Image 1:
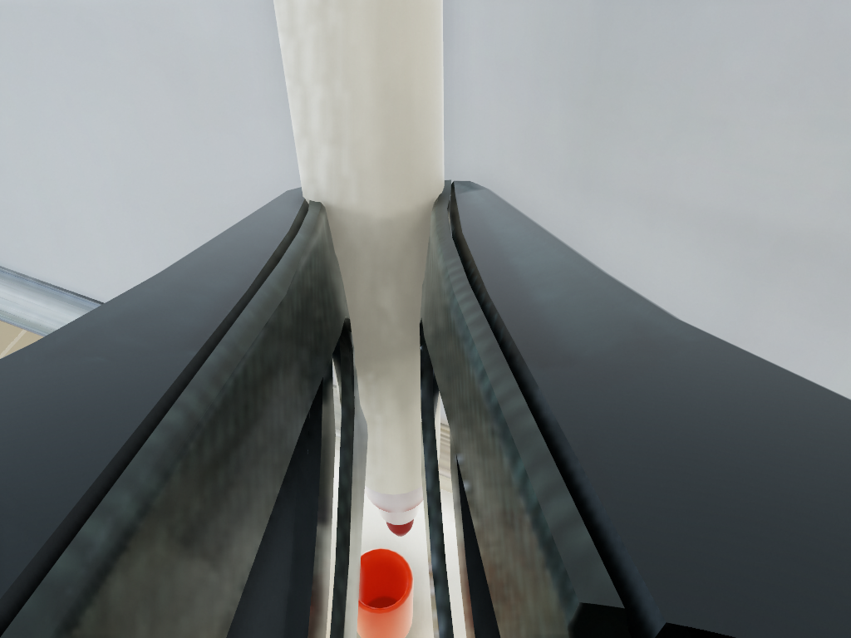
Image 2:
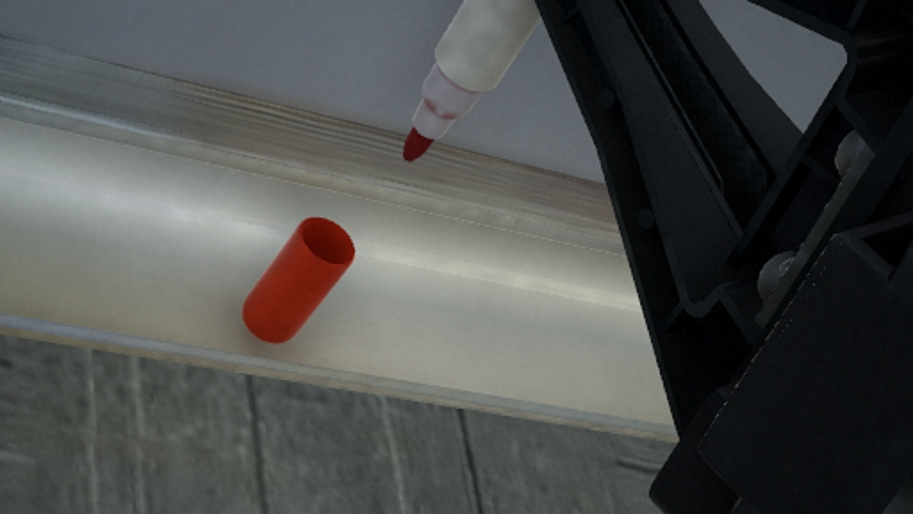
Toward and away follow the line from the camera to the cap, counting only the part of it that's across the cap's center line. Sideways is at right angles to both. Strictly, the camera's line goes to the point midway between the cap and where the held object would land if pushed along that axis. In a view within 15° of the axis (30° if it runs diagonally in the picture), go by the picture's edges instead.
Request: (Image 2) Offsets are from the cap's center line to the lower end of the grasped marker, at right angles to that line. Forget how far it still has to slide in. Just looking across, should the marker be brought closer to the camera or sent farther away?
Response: closer

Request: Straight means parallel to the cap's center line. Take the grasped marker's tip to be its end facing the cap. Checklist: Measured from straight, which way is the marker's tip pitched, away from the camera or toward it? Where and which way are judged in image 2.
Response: The tip is pitched 2° toward the camera.

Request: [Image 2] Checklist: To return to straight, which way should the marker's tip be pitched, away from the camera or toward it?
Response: The tip should be pitched 2° away from the camera.

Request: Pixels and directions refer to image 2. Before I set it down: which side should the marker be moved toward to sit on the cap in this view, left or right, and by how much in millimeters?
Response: Left, 2 millimeters

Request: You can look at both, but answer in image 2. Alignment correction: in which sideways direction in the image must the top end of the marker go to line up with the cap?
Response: Right
